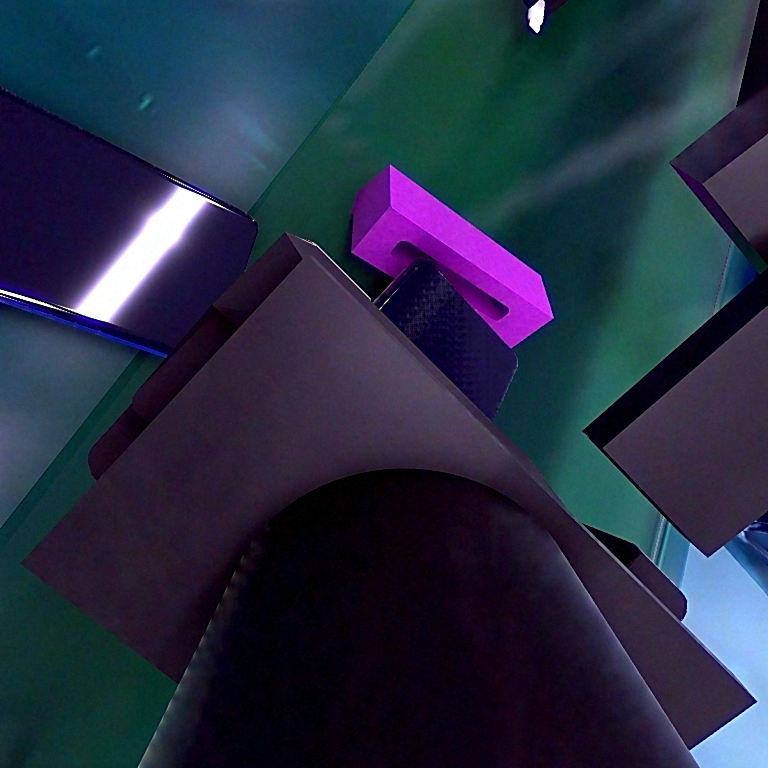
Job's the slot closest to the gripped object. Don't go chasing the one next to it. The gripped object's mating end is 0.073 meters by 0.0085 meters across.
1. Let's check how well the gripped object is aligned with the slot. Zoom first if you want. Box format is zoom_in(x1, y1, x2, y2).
zoom_in(320, 140, 560, 380)
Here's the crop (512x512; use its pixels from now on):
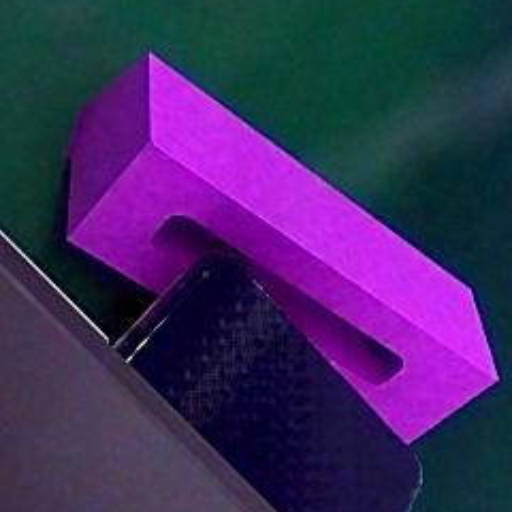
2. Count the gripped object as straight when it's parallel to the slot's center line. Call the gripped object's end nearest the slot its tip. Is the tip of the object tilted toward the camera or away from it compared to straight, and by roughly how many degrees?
Away from the camera, 15.7°
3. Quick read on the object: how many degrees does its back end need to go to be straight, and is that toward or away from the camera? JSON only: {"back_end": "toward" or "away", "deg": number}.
{"back_end": "away", "deg": 15.7}
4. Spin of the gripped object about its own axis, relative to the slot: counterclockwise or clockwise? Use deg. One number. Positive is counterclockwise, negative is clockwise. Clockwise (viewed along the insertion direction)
0.4
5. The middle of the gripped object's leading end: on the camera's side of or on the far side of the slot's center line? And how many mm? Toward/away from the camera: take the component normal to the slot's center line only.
far side, 3 mm
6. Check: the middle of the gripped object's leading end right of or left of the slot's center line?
right
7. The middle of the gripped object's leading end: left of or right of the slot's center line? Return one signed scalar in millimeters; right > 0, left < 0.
5
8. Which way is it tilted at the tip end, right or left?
right
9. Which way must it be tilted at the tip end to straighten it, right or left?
left
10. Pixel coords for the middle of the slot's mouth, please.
(285, 306)
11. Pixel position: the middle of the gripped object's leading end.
(316, 364)
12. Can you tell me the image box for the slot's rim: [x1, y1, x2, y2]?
[151, 220, 403, 380]
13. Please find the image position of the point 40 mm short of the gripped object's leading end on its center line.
(252, 461)
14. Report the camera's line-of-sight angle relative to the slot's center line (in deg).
40.4 deg
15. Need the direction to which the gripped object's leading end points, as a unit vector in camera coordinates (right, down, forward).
[0.44, -0.59, 0.67]
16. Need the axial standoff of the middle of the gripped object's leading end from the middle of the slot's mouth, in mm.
18 mm
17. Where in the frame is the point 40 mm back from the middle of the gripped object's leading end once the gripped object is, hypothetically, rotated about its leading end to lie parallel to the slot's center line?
(337, 497)
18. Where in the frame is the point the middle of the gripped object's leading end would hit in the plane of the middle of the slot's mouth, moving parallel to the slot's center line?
(308, 312)
